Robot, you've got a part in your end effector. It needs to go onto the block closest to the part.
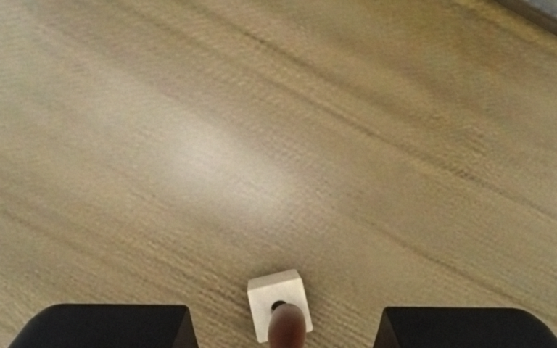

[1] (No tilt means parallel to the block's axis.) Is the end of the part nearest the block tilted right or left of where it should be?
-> right
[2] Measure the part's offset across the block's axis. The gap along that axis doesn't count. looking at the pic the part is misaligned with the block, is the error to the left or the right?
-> to the right
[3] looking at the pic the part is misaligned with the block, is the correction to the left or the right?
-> to the left
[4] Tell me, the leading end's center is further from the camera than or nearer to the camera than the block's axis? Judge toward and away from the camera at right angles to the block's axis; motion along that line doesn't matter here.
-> Further
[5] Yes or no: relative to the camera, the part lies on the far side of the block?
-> Yes
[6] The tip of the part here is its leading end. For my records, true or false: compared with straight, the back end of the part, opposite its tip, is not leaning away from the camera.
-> False
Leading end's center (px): (288,319)
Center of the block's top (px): (280,310)
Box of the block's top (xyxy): [246, 277, 313, 345]
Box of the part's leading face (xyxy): [271, 302, 304, 336]
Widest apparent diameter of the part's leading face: 34 px
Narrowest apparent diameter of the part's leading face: 33 px
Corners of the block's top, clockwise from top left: (246,290), (301,277), (313,331), (258,345)
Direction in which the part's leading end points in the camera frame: [0.03, 0.01, 1.00]
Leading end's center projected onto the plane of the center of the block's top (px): (287,317)
